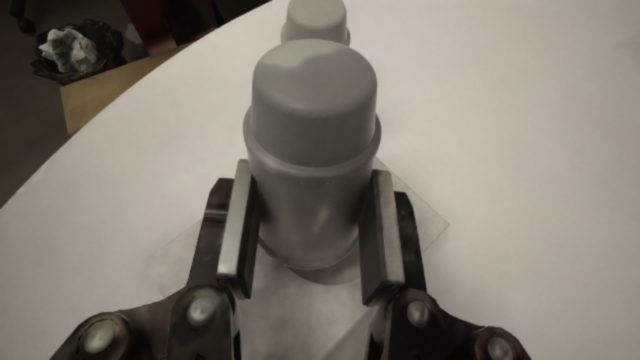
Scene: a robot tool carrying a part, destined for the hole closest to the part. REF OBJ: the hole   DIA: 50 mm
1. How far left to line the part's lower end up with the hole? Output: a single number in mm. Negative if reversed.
-9
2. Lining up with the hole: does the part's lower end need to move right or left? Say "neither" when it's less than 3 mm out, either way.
right
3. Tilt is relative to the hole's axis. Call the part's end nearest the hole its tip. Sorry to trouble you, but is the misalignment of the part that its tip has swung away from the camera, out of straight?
No
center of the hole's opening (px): [329, 223]
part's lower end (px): [307, 216]
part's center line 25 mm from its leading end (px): [310, 180]
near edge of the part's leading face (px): [296, 270]
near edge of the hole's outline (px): [319, 284]
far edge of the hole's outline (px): [337, 171]
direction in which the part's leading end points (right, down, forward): [-0.07, 0.59, 0.81]
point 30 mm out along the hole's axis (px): [337, 195]
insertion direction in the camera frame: [-0.06, 0.43, 0.90]
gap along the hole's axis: 6 mm
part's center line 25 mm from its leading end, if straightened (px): [309, 192]
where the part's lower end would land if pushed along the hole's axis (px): [307, 221]
